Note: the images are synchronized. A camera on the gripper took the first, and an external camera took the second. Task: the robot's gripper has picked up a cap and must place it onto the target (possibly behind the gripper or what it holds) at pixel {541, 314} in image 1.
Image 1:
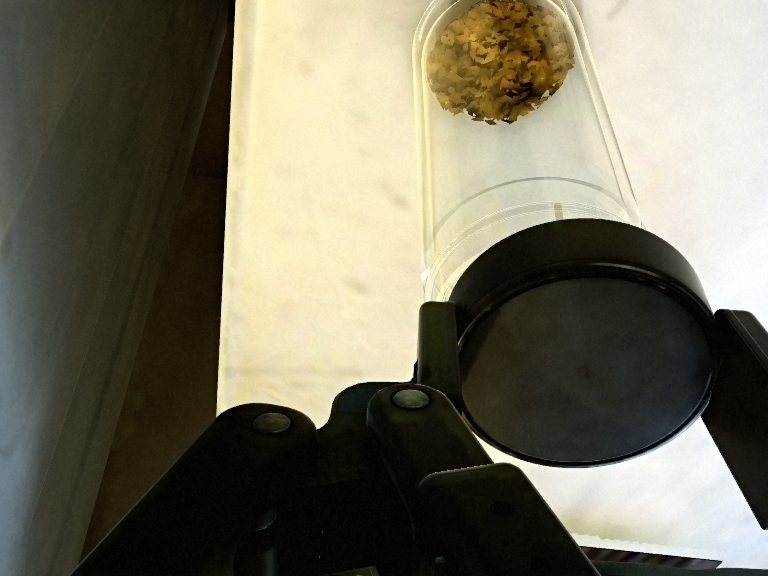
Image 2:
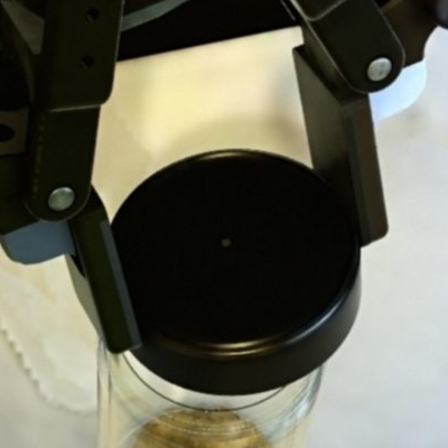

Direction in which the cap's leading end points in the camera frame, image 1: [0.05, -0.59, 0.81]
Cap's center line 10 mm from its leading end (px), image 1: [579, 360]
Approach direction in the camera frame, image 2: [-0.03, 0.48, 0.88]
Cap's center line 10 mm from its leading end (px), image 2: [232, 260]
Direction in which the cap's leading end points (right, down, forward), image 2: [0.07, 0.59, 0.81]
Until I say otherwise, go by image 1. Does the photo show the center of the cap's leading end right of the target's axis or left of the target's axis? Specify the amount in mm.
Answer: Right, 5.6 mm
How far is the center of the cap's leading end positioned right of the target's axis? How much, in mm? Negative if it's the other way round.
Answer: +5.6
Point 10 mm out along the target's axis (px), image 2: [215, 293]
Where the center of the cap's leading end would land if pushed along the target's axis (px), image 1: [569, 309]
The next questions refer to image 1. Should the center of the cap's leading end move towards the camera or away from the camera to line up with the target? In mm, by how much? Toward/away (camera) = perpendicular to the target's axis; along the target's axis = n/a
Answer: Away, 0.2 mm
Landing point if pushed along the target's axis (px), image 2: [234, 299]
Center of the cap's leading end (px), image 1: [572, 327]
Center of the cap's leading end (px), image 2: [235, 289]
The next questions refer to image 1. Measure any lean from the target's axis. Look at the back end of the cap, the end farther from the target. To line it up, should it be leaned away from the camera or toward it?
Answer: Away
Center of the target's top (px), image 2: [214, 316]
